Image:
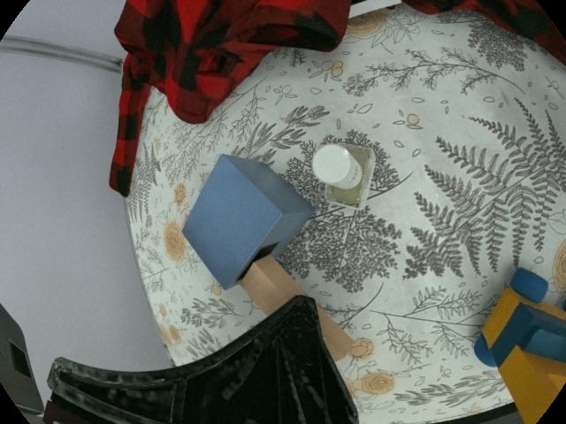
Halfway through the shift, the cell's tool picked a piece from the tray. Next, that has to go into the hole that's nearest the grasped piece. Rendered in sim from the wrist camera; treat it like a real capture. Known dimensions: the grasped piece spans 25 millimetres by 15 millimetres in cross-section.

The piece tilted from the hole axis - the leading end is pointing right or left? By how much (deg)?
right, 1 degree
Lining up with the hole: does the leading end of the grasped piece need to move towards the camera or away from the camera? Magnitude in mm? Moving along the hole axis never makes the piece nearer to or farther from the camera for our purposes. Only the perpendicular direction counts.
Unclear from this view: probably between 5.0 mm towards and 6.0 mm away. I'd look again from closer, or from another side.
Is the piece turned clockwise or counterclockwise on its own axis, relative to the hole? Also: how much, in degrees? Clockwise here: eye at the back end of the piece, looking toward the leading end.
counterclockwise, 11 degrees
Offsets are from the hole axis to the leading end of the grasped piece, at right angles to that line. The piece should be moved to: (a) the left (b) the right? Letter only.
b
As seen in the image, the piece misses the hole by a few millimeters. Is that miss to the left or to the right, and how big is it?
To the left, 4.8 mm
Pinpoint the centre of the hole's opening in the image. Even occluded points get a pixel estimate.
[257, 261]
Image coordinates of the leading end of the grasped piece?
[254, 269]
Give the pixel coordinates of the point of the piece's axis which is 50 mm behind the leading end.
[308, 328]
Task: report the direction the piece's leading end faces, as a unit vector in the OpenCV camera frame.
[-0.67, -0.66, 0.35]
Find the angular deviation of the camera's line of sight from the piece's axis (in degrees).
75 degrees
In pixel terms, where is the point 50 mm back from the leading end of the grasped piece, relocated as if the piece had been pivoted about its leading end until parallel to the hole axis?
[309, 328]
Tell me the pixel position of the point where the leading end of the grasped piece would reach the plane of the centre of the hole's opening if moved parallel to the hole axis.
[252, 267]
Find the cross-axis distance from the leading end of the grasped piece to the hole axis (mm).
5.0 mm
